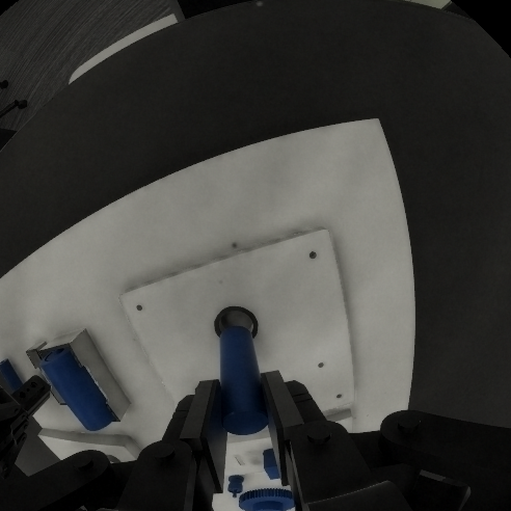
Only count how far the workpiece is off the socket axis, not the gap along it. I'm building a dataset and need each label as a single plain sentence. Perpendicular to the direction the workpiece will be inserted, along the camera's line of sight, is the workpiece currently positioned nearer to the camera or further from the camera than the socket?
It is positioned further from the camera.
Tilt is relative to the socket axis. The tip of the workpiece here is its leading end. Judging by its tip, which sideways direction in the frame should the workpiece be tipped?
Right
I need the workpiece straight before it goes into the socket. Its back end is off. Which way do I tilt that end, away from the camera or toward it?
Toward the camera.
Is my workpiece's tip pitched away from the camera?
No.
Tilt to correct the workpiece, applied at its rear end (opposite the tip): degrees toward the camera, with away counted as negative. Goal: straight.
5°
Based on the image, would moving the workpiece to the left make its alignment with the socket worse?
No
